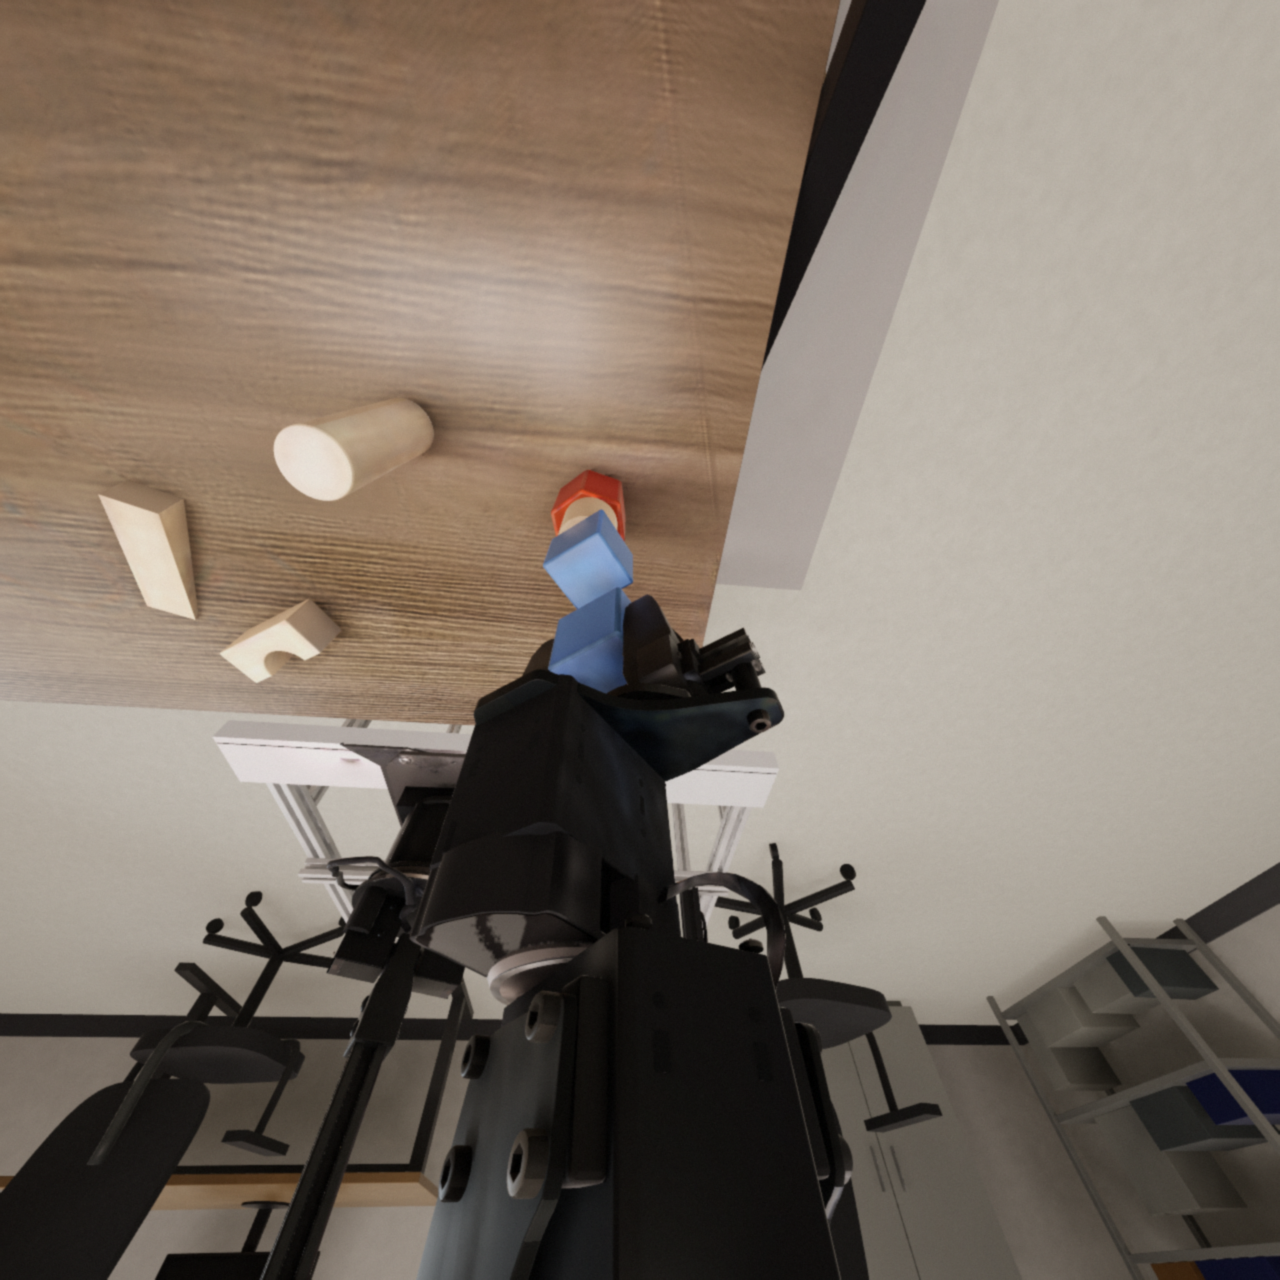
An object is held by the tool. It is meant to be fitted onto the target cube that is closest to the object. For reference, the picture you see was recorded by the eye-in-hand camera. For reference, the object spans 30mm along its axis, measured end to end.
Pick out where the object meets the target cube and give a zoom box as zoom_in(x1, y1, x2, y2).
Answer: zoom_in(500, 450, 750, 700)
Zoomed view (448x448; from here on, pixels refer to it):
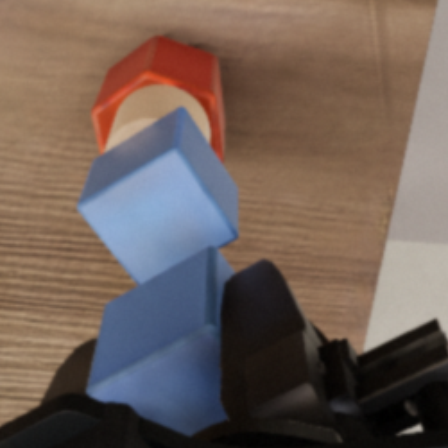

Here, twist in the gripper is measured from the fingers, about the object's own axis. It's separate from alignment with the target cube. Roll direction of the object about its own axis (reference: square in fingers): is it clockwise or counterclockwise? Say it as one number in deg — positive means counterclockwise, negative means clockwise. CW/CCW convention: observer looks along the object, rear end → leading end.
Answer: 0.3

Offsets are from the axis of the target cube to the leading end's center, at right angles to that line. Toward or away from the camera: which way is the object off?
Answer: Away from the camera

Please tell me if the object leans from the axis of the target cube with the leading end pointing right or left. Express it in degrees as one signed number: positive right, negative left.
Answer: -0.5

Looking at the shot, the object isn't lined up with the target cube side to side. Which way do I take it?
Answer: Left
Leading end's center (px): (195, 320)
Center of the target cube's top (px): (158, 223)
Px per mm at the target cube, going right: 4.2
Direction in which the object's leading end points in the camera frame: [-0.02, -0.59, 0.81]
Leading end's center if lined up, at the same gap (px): (148, 282)
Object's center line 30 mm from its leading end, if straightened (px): (188, 407)
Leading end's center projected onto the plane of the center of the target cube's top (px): (199, 259)
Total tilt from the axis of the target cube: 1.4°
